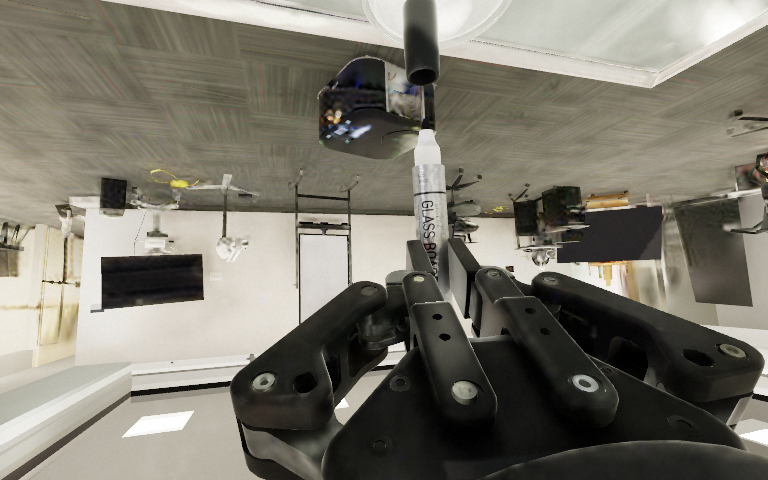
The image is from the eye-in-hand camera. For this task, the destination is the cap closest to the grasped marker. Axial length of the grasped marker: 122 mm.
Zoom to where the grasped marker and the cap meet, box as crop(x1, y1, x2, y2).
crop(340, 60, 500, 220)
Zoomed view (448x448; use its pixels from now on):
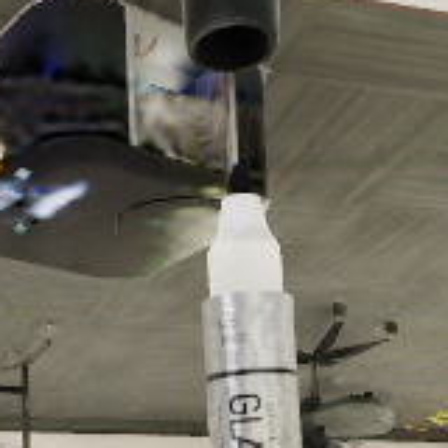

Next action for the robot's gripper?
Tilt the grasped marker's back end 6 degrees toward the camera, pivoting on its leading end. Then slide it straight in.
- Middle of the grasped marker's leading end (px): (238,163)
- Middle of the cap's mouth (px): (232,48)
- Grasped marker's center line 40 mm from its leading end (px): (252,391)
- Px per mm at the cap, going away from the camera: 3.3
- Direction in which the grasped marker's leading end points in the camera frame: [-0.06, -1.00, 0.03]
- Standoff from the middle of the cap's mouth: 20 mm
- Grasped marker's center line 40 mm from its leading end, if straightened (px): (250,387)
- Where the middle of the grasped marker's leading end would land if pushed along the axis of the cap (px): (232,54)
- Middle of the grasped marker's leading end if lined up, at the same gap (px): (238,158)
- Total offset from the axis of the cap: 2 mm
